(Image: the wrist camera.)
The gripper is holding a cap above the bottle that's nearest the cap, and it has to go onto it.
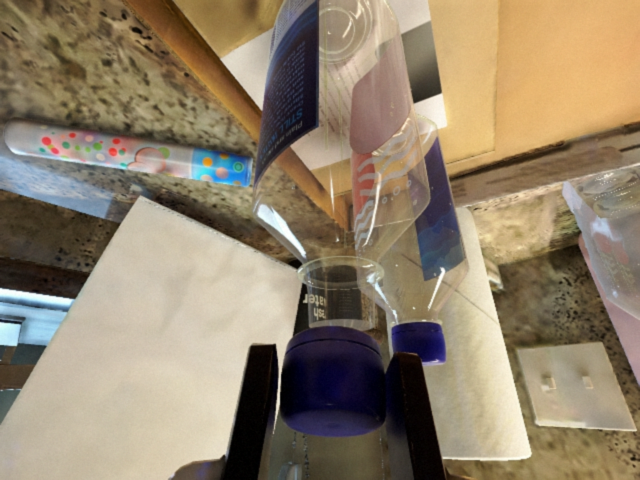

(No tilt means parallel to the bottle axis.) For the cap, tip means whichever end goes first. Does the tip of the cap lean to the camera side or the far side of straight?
It leans to the far side, by 19°.
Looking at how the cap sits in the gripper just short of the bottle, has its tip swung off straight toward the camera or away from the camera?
Its tip has swung 19° away from the camera.
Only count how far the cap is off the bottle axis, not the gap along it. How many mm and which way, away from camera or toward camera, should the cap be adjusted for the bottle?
3.5 mm away from the camera.
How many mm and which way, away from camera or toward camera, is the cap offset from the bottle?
3.5 mm toward the camera.
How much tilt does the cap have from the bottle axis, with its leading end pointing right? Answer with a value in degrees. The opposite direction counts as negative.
+1
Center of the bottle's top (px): (341, 326)
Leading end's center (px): (332, 348)
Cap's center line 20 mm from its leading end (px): (332, 417)
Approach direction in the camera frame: [0.00, -0.90, 0.44]
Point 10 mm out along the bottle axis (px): (342, 357)
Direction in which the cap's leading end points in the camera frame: [0.03, -0.70, 0.71]
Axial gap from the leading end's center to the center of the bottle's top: 7.6 mm
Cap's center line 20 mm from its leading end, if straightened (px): (334, 420)
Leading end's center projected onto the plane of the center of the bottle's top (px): (332, 324)
